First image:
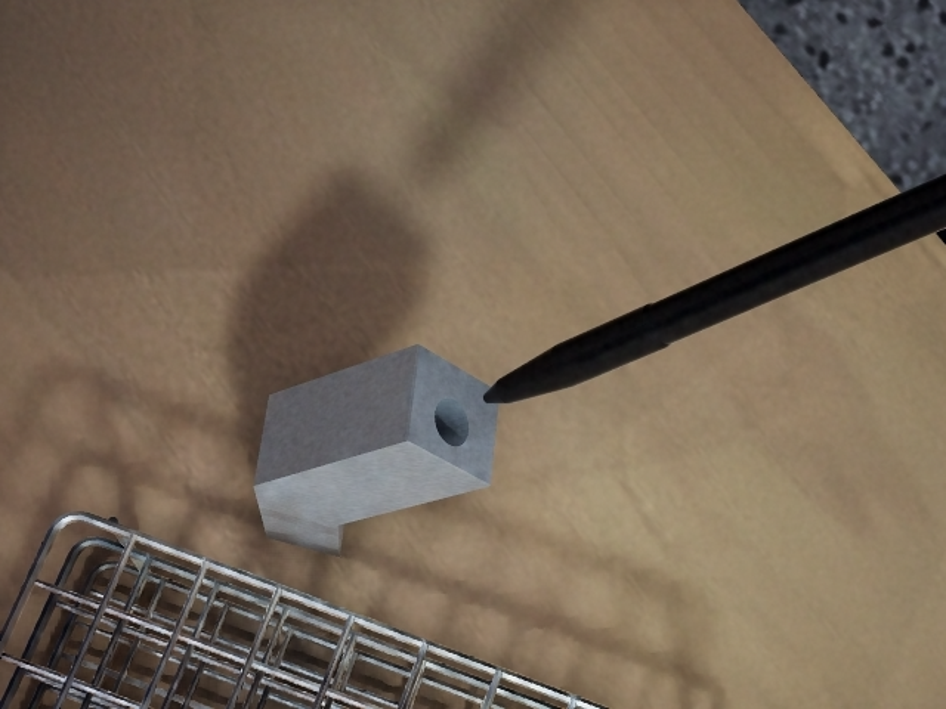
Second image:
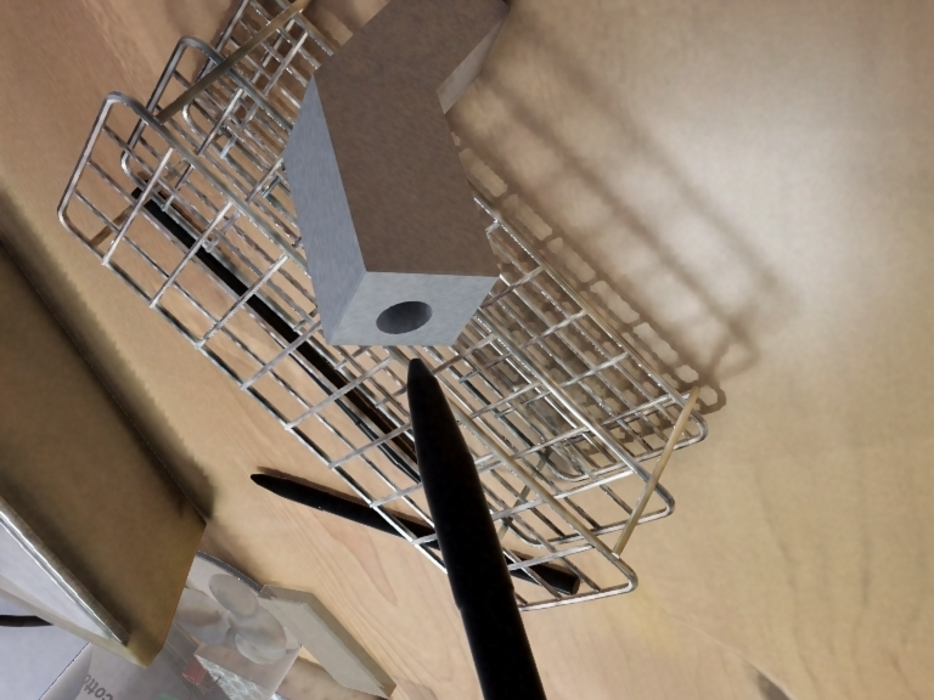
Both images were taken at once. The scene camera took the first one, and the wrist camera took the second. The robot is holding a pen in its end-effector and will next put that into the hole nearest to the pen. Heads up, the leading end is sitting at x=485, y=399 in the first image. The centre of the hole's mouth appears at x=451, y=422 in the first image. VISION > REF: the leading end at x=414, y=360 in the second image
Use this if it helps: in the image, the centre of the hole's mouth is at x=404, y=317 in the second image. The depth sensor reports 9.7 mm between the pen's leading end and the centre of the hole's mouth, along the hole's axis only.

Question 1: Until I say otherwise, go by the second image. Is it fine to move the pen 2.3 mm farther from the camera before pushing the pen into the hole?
No. Swing the pen's rear end 5.0° farther from the camera, pivoting on its leading end. Then make that move, and guide it straight in.
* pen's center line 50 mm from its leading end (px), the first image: x=700, y=307
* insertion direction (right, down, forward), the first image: [-0.74, 0.24, 0.62]
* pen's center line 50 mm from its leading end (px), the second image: x=502, y=663
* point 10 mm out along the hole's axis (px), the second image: x=418, y=368
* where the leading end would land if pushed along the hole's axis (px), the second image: x=400, y=311
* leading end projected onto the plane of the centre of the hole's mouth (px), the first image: x=448, y=410
